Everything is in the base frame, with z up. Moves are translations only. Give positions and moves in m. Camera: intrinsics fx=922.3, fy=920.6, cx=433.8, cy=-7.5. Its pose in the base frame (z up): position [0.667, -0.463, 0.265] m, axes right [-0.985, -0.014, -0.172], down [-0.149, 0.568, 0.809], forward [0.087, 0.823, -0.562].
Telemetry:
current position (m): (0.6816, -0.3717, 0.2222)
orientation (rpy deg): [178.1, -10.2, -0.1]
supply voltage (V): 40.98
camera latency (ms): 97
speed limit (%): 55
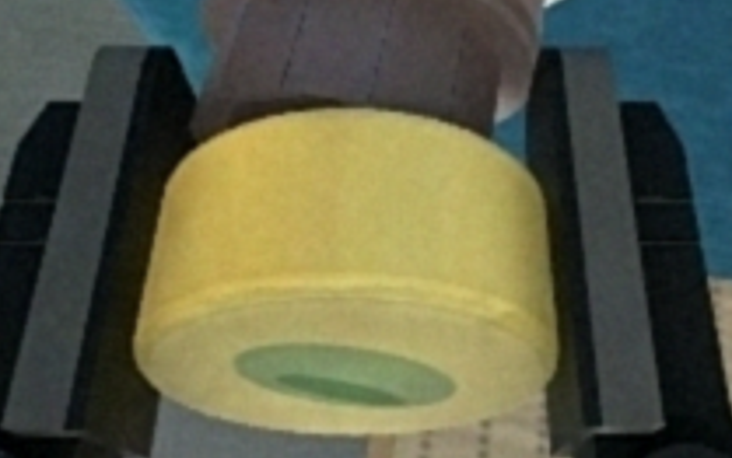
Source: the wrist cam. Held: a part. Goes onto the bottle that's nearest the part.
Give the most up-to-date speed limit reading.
55%

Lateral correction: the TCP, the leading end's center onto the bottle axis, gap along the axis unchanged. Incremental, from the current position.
(0.0037, 0.0030, 0.0000)
